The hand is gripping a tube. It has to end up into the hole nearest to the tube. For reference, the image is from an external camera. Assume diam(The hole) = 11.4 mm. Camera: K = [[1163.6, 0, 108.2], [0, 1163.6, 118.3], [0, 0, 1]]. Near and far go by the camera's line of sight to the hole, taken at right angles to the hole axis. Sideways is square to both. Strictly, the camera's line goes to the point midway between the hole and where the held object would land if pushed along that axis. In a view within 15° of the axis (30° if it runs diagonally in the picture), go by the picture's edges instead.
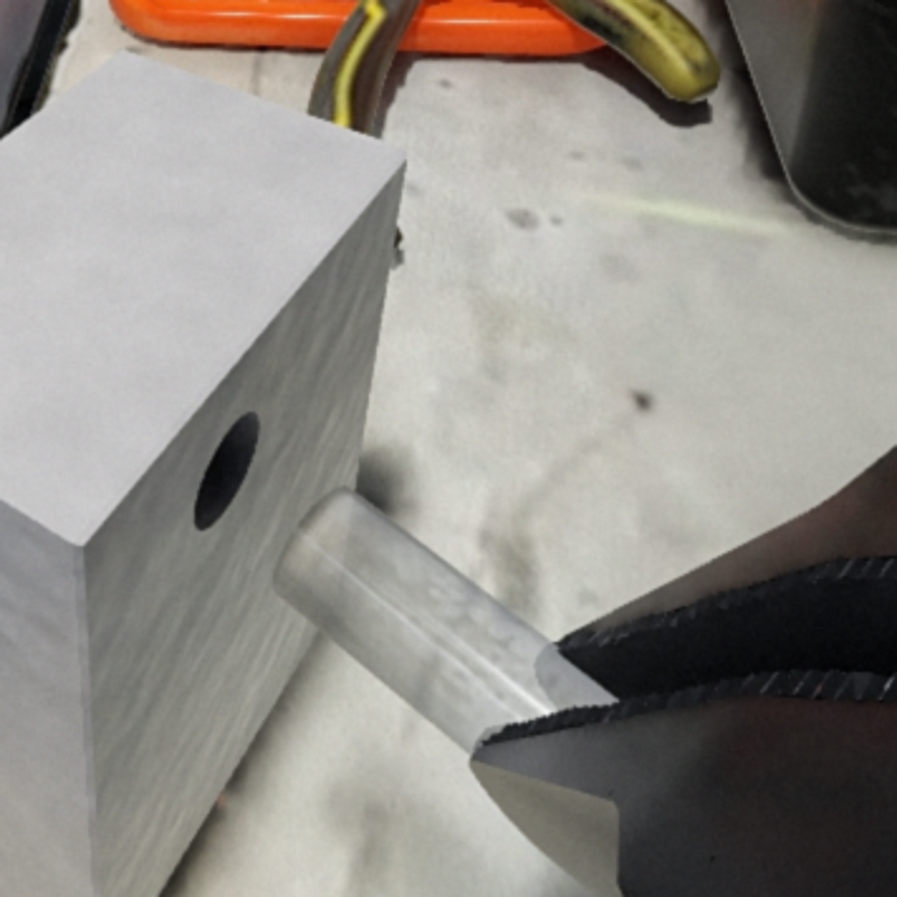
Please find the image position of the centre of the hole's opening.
(227, 471)
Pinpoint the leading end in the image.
(313, 539)
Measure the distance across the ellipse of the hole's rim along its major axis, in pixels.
130 px
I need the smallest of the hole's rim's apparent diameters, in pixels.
38 px
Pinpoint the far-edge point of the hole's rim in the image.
(243, 480)
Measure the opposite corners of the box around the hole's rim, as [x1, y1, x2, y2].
[193, 411, 259, 530]
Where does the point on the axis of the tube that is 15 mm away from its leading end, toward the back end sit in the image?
(466, 662)
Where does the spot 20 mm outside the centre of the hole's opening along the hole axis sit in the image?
(440, 585)
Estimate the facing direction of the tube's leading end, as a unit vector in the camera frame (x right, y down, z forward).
[-0.68, -0.41, 0.60]
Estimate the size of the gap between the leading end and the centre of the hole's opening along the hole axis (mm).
9 mm
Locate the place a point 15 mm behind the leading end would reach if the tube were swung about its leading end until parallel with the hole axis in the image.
(484, 634)
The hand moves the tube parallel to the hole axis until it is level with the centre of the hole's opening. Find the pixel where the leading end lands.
(218, 487)
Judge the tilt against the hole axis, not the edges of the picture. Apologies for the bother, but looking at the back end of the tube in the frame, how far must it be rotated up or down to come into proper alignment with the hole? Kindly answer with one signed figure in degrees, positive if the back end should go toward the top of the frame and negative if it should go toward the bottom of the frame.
+10°
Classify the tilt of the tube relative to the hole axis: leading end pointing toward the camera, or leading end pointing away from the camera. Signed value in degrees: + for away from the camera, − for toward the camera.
+6
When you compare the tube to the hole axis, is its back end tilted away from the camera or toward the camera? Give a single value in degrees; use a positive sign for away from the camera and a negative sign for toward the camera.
-6
